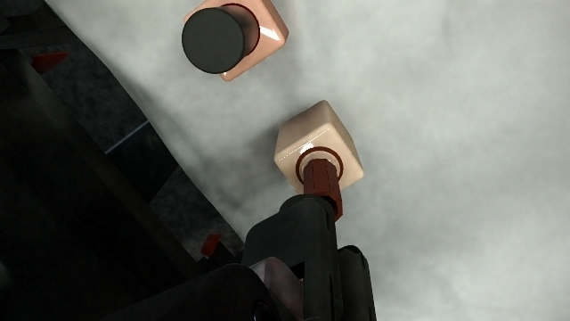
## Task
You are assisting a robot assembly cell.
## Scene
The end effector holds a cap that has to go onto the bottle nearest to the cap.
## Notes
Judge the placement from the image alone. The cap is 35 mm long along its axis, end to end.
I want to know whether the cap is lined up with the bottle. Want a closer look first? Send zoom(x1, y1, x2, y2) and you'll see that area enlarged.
zoom(270, 150, 380, 260)
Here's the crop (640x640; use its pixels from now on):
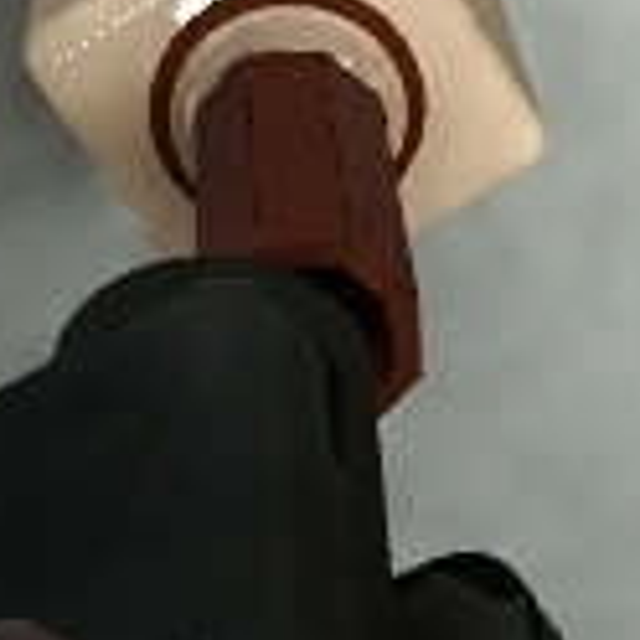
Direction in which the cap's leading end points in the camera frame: [0.04, -0.56, 0.83]
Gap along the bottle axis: 4 mm
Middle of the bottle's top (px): [309, 343]

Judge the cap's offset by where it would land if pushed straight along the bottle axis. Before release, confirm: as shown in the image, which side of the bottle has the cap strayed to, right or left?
Left
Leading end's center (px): [211, 378]
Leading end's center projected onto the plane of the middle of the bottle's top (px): [210, 343]

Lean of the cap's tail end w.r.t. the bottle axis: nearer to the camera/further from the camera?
Further

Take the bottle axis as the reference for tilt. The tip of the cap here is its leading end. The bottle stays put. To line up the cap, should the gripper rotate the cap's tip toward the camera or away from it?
Rotate the tip 12.3° away from the camera.
